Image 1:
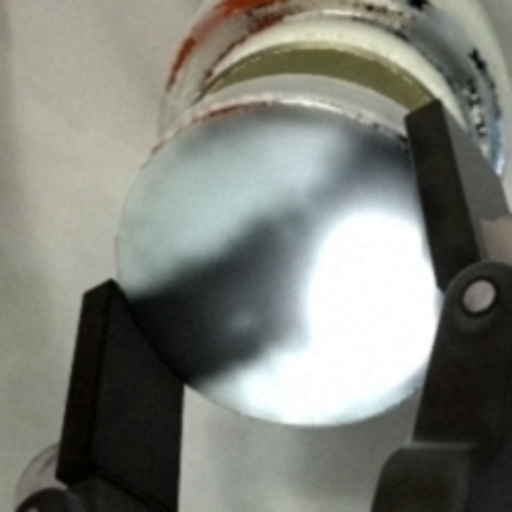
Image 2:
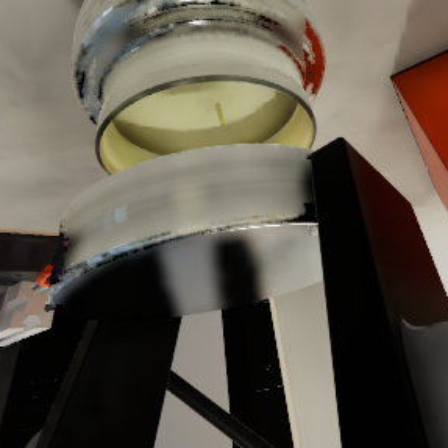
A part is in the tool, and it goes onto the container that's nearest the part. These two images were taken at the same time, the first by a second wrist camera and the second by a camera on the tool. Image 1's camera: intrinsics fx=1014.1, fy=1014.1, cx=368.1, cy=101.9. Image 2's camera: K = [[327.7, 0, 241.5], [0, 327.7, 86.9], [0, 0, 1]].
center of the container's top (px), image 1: (318, 184)
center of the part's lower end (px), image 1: (305, 239)
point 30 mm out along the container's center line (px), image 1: (297, 257)
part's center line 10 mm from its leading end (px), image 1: (296, 265)
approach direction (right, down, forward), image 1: [0.07, -0.34, 0.94]
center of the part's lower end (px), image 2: (216, 219)
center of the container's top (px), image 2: (211, 152)
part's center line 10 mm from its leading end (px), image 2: (221, 267)
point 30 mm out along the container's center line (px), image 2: (222, 276)
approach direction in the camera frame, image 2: [-0.14, -0.74, 0.66]
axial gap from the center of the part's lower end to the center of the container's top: 18.9 mm
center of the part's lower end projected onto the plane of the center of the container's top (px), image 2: (209, 148)
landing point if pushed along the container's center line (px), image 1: (317, 195)
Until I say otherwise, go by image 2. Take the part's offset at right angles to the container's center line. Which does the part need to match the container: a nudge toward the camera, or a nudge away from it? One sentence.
It needs a nudge away from the camera.
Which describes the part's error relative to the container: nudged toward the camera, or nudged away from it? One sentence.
It's nudged toward the camera.
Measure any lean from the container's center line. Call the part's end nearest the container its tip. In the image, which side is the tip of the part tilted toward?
Left
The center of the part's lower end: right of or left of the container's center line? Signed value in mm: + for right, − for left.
-0.3
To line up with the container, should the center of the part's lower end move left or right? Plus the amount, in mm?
right, 0.3 mm
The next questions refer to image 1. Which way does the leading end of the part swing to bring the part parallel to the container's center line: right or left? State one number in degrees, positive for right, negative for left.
-1.7
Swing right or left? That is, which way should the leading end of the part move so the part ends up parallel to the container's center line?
left
